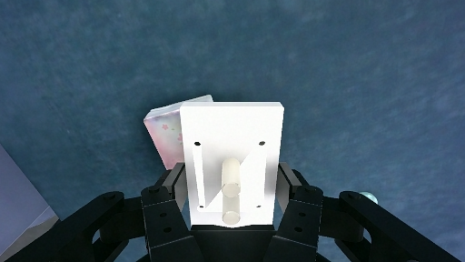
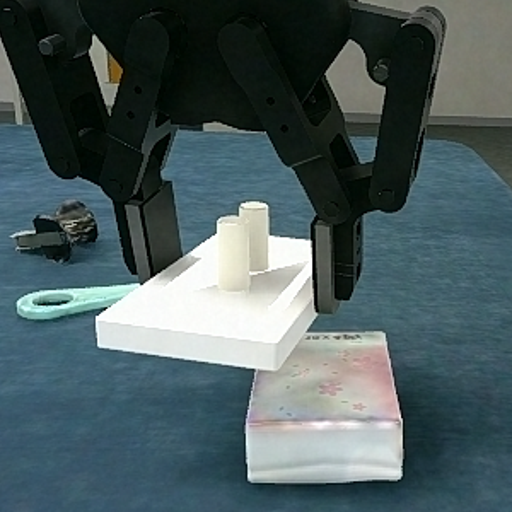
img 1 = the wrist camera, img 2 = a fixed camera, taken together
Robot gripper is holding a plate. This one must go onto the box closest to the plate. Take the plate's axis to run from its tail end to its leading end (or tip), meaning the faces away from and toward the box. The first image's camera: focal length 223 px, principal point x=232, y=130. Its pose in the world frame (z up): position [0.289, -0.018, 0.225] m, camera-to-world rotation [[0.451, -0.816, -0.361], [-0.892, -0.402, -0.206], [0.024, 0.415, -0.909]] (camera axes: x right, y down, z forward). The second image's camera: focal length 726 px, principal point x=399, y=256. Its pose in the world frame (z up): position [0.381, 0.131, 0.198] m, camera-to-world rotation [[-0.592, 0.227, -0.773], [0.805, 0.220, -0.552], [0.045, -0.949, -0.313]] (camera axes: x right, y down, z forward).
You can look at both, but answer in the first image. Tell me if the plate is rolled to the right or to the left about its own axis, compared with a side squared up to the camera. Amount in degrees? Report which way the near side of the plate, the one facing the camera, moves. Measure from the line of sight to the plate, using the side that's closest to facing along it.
0 deg

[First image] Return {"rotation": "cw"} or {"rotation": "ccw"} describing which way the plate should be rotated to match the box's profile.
{"rotation": "ccw"}

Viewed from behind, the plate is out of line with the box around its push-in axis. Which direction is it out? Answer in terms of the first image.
Clockwise

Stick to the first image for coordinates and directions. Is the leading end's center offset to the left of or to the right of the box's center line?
Right

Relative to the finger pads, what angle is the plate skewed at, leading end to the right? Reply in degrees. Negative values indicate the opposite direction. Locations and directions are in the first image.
0

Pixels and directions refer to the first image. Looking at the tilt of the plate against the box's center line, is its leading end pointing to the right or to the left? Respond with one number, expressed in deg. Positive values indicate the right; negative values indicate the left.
1

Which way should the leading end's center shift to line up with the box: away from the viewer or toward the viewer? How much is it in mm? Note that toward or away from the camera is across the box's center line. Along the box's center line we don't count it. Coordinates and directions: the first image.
5 mm away

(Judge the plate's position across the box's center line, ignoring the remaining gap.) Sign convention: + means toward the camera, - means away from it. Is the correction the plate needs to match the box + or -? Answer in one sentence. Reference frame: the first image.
The correction is -.
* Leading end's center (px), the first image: x=231, y=170
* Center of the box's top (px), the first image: x=192, y=153
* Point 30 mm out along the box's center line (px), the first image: x=186, y=176
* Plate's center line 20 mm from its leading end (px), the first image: x=231, y=188
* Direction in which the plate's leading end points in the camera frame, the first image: [-0.01, -0.41, 0.91]
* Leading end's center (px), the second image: x=244, y=301
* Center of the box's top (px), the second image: x=323, y=370
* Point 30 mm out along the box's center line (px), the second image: x=324, y=295
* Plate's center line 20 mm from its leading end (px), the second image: x=243, y=250
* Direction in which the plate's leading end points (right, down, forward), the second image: [-0.06, 0.95, 0.32]
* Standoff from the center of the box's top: 25 mm
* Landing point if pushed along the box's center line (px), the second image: x=245, y=361
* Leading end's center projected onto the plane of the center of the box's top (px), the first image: x=231, y=152

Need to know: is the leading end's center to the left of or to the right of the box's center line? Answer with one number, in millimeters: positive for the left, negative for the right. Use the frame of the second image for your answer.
29
